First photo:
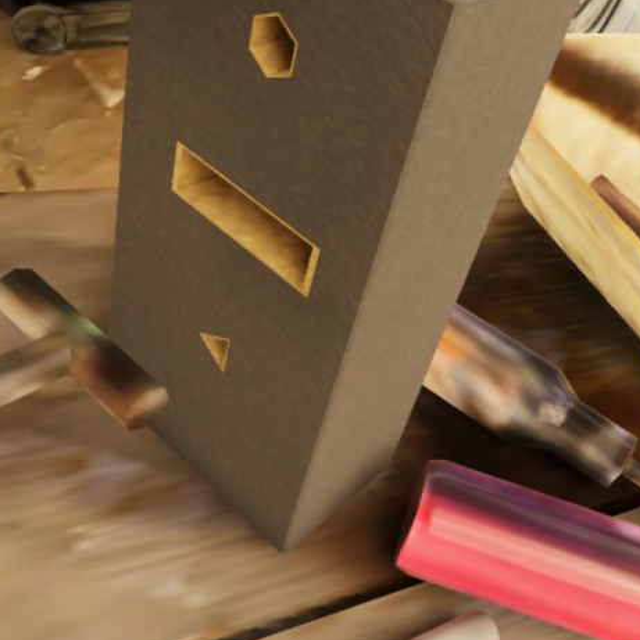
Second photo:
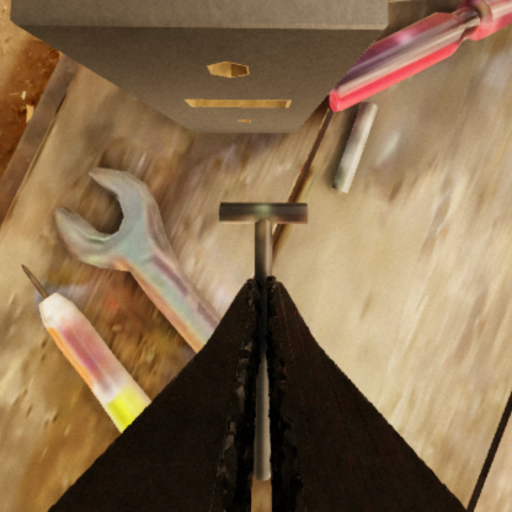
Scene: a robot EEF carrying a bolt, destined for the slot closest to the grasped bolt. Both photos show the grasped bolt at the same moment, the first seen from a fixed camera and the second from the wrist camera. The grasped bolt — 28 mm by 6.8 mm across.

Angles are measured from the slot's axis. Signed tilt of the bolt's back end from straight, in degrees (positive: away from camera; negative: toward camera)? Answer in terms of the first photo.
-2°

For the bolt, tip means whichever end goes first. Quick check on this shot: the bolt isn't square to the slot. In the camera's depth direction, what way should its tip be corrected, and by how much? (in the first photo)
Toward the camera, 2°

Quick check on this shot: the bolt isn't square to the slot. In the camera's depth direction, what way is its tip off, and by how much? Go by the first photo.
Away from the camera, 2°

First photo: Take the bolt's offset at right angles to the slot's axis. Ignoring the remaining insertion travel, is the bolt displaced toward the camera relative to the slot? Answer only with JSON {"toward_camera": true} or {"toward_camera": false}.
{"toward_camera": true}

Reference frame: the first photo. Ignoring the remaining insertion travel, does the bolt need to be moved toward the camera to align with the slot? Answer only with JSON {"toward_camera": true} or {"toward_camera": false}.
{"toward_camera": false}

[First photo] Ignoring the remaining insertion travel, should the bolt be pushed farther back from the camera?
Yes.

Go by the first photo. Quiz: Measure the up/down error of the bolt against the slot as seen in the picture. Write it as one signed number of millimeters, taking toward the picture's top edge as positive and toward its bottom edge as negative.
-7.6 mm

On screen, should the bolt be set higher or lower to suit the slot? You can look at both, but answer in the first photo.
higher

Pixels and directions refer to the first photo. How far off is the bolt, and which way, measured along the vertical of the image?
7.6 mm toward the bottom
